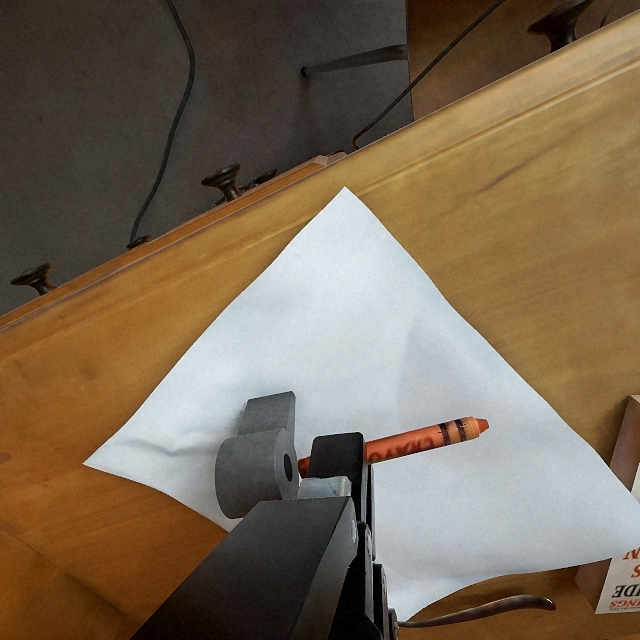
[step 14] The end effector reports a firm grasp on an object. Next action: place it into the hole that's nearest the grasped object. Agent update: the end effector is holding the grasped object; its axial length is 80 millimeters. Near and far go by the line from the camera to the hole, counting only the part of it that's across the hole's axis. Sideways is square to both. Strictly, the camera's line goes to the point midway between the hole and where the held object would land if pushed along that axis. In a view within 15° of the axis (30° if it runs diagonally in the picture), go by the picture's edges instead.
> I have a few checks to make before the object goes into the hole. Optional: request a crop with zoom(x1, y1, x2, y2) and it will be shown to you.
zoom(240, 430, 340, 530)
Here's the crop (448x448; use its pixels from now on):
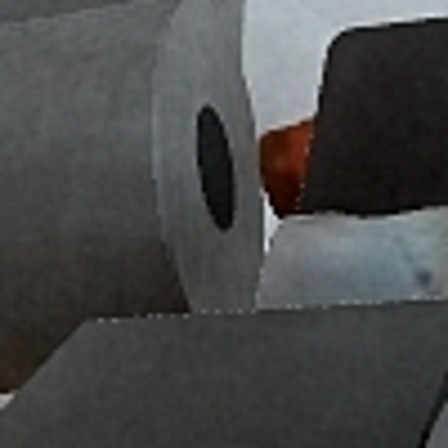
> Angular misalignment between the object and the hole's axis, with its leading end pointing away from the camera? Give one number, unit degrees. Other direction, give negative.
-1
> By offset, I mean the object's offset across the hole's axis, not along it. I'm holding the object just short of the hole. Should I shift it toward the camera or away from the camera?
I should shift it away from the camera.
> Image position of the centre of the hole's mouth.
(216, 167)
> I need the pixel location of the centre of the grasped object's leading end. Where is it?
(271, 178)
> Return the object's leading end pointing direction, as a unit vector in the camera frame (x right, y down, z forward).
[-0.96, 0.27, 0.09]
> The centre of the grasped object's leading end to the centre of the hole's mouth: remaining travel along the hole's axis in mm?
6.4 mm
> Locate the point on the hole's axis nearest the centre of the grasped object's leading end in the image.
(278, 157)
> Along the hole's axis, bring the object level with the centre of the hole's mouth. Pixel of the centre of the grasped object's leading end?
(207, 189)
